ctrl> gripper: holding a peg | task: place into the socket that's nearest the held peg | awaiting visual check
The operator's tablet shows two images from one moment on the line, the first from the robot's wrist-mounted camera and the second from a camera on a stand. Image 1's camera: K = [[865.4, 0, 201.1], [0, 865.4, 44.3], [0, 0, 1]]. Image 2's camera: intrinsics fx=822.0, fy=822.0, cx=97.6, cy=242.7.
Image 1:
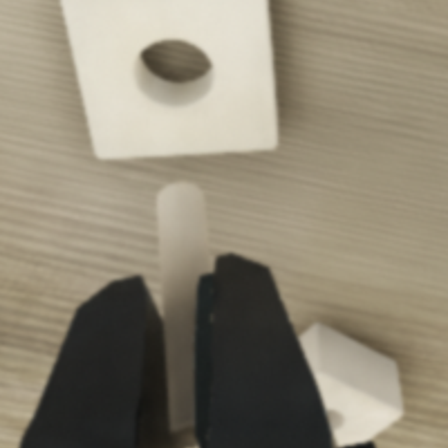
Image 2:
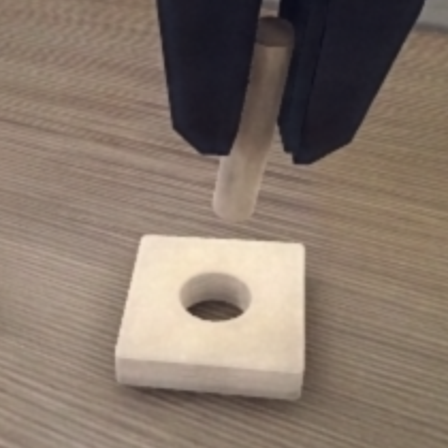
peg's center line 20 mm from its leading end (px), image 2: (247, 141)
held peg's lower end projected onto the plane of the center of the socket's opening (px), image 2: (227, 314)
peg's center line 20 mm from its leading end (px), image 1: (187, 285)
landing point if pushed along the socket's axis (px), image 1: (192, 98)
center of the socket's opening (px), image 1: (173, 75)
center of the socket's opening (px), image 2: (215, 294)
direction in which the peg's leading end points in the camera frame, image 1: [-0.08, -0.66, 0.75]
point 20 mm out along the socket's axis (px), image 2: (217, 232)
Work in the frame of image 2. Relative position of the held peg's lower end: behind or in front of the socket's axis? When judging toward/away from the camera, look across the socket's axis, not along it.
in front
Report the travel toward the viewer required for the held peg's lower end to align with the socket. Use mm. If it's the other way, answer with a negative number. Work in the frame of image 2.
-6.6
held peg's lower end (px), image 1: (180, 195)
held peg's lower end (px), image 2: (232, 208)
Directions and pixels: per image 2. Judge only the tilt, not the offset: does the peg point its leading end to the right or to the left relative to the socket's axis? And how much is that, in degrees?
7° left
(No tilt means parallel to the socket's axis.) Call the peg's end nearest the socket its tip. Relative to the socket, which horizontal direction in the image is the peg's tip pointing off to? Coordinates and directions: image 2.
Left
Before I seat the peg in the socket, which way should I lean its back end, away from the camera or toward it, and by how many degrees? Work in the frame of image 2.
Away from the camera, by 11 degrees.
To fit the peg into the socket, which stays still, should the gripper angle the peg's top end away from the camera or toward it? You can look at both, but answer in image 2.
Angle the top end 11 degrees away from the camera.
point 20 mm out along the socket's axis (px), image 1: (164, 130)
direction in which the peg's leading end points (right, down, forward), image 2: [-0.02, 0.62, 0.78]
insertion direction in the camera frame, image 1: [0.06, -0.52, 0.85]
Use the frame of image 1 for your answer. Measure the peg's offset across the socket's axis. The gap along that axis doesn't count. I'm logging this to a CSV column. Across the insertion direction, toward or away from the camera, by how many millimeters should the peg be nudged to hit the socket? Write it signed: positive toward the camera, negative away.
5.5
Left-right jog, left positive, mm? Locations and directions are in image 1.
4.8 mm
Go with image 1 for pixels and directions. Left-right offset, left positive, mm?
-4.8 mm
